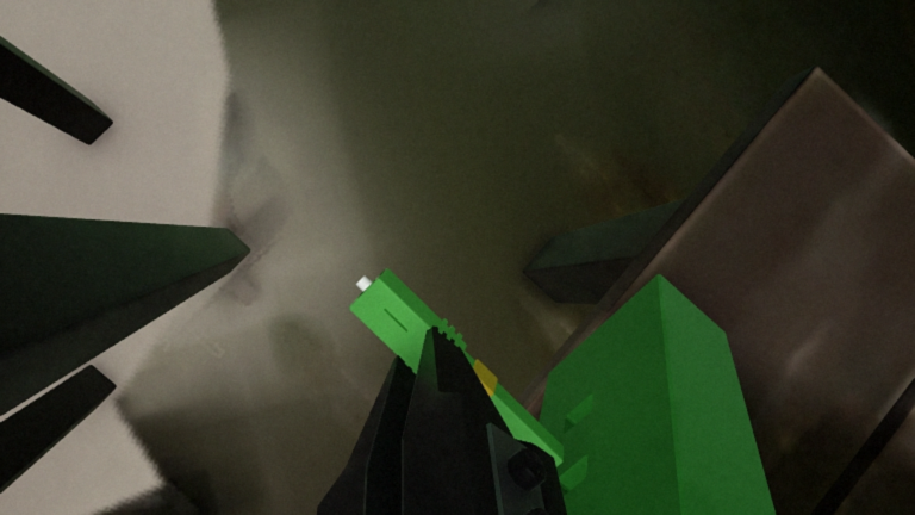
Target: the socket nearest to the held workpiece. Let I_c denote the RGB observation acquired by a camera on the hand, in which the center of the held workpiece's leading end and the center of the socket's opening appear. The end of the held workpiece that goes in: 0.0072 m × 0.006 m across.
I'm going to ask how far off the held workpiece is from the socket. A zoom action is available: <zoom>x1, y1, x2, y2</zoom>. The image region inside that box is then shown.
<zoom>470, 380, 600, 510</zoom>
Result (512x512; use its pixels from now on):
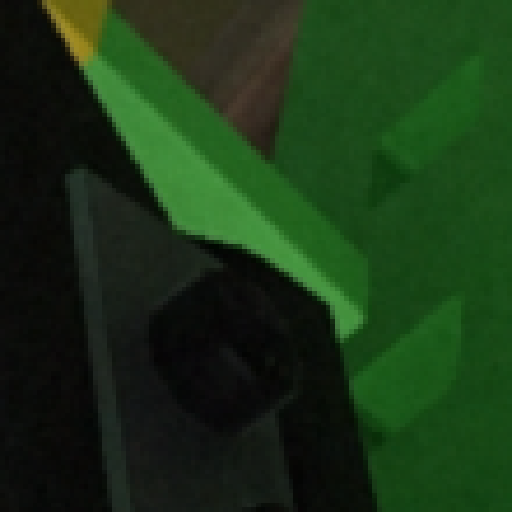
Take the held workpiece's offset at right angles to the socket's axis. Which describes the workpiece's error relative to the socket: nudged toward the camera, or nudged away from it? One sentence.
It's nudged away from the camera.
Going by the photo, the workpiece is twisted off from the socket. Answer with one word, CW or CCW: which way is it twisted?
CCW
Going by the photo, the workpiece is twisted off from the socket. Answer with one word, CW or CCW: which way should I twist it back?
CW
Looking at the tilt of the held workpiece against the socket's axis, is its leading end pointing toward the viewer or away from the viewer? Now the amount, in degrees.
0°
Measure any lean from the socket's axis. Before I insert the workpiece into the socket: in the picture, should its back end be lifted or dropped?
Dropped
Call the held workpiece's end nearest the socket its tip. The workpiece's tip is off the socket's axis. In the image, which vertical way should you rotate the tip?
Up
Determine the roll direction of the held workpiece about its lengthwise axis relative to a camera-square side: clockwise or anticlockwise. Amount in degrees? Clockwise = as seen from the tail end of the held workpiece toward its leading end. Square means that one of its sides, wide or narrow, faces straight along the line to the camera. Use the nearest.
23° clockwise
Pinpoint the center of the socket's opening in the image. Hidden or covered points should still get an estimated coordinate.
(395, 386)
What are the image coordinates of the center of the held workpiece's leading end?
(321, 333)
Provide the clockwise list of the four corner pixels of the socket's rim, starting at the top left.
(340, 389), (464, 286), (455, 384), (325, 489)
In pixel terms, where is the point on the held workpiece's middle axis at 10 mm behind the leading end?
(180, 196)
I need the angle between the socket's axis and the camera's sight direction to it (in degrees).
69
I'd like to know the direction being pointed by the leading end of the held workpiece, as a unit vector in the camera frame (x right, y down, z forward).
[0.71, 0.70, 0.07]
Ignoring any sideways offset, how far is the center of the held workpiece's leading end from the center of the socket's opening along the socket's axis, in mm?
3.9 mm
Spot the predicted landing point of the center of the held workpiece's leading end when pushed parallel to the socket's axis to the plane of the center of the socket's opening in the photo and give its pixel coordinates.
(378, 383)
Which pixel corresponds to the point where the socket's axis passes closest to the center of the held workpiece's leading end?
(338, 336)
